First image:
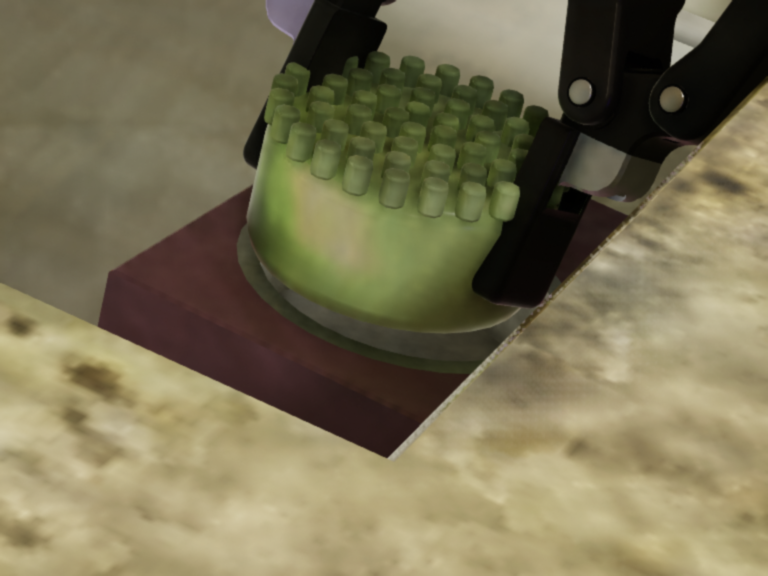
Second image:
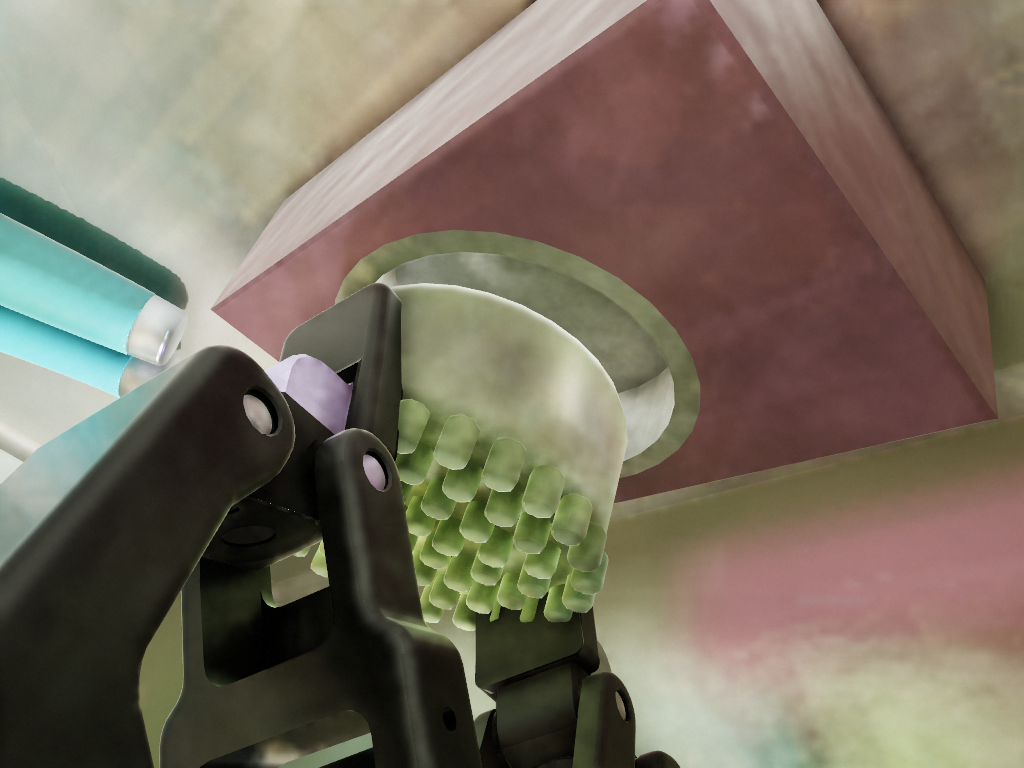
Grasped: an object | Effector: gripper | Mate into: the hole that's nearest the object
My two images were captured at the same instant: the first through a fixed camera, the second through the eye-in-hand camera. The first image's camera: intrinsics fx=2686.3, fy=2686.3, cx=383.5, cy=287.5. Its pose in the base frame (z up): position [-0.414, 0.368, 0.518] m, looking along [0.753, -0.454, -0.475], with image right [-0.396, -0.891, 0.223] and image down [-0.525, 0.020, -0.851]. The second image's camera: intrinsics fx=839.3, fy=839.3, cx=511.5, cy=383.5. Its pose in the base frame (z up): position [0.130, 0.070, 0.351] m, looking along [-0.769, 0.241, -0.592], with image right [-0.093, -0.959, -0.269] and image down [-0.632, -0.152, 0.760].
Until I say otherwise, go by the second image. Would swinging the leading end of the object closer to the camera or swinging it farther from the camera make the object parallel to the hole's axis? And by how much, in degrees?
Closer, 2°
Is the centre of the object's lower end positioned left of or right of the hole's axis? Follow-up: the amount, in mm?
Left, 5.4 mm
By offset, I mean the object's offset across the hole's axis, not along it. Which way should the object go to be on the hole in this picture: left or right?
right
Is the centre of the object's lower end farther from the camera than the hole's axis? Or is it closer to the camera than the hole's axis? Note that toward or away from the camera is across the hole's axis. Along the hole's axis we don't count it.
Farther
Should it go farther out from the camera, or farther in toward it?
Farther in toward the camera, 3.3 mm.
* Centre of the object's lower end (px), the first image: (387, 266)
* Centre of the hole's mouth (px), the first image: (406, 278)
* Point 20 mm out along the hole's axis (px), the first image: (428, 195)
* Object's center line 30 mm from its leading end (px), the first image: (420, 137)
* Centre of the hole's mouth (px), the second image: (510, 376)
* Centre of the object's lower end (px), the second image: (474, 391)
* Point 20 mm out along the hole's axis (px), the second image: (480, 460)
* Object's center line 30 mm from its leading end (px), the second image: (423, 523)
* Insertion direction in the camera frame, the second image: [0.27, -0.76, 0.59]
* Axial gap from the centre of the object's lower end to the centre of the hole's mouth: 4.0 mm
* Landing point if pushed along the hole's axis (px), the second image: (480, 376)
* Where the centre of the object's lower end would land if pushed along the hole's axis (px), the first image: (382, 282)
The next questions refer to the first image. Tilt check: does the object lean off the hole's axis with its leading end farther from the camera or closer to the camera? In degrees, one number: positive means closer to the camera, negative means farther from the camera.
1
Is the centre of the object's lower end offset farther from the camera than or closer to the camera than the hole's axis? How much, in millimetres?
Closer, 4.4 mm
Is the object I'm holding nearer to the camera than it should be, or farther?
It's nearer than it should be.
